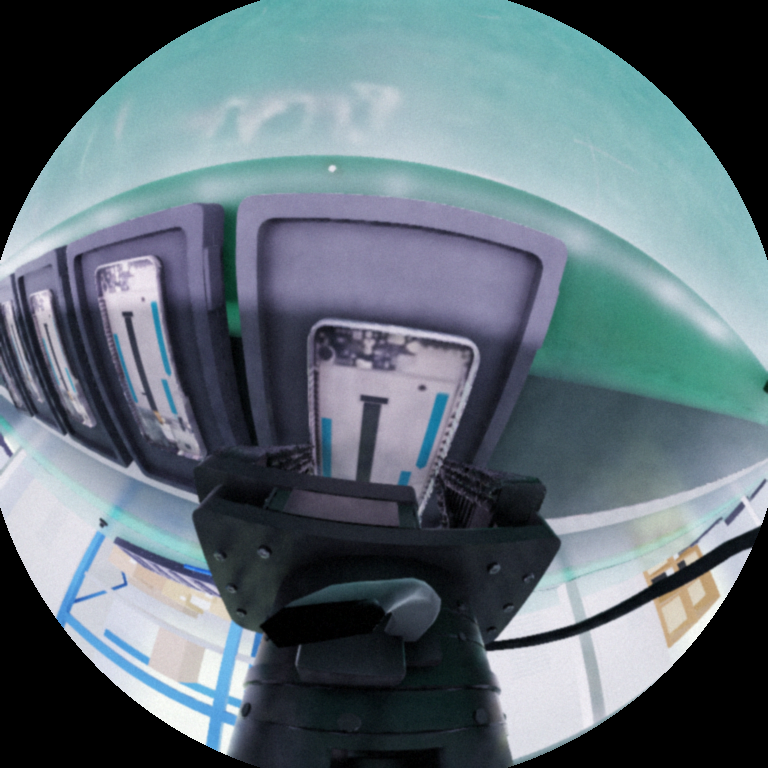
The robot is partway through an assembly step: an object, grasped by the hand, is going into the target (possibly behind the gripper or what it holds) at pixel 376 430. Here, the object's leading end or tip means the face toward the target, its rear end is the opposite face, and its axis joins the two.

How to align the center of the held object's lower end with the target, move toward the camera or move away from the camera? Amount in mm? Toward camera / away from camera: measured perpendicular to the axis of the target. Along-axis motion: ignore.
12 mm toward
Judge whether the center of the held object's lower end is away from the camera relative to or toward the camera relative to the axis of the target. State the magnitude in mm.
12 mm away
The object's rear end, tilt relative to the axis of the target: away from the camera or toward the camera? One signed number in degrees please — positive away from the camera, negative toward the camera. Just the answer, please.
0
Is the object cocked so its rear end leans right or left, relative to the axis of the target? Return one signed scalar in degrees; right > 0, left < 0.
-1
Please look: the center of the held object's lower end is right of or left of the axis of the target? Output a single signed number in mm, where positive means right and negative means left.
1
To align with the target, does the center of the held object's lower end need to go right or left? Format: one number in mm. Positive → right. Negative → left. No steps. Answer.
-1
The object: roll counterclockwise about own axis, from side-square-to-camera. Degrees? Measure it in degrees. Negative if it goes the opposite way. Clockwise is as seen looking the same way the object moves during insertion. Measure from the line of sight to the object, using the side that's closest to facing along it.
-3
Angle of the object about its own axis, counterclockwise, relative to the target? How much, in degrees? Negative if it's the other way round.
-1
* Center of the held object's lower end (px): [376, 458]
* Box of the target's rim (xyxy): [255, 216, 547, 529]
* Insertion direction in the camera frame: [0.03, -0.52, 0.85]
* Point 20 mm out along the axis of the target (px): [375, 454]
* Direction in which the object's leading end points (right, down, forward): [0.04, -0.53, 0.85]
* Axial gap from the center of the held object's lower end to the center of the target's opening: 11 mm
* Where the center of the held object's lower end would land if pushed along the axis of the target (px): [377, 445]
